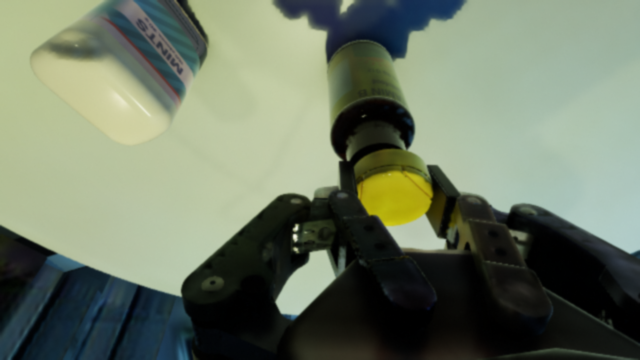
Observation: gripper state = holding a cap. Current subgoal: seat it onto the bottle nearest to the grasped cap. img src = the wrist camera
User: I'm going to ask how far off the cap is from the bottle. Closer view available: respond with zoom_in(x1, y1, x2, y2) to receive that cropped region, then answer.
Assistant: zoom_in(330, 100, 460, 230)
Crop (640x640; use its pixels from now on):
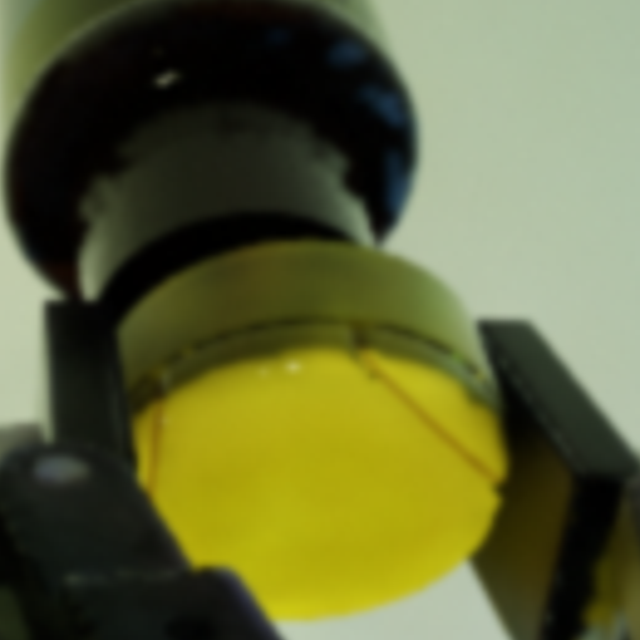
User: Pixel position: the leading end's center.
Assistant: (287, 383)
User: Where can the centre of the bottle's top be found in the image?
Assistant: (237, 327)
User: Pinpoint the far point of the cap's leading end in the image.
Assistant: (310, 502)
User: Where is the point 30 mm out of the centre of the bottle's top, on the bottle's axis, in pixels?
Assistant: (280, 547)
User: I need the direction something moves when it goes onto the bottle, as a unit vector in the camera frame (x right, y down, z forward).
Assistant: [-0.01, -0.72, 0.69]
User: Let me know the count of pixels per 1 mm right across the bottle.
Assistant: 9.5
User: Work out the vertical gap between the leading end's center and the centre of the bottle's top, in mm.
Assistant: 7.2 mm
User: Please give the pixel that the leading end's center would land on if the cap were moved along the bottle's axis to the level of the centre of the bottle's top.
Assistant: (277, 336)
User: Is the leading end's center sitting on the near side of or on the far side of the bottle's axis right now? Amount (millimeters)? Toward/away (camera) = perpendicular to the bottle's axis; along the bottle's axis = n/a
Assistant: far side, 2.6 mm
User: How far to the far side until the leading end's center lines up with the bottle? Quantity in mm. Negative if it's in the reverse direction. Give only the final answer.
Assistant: -2.6
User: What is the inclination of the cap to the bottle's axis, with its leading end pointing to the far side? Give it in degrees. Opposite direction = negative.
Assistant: +1
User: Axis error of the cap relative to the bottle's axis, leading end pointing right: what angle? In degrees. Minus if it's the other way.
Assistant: +3
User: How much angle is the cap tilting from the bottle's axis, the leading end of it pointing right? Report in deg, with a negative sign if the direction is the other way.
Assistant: +3
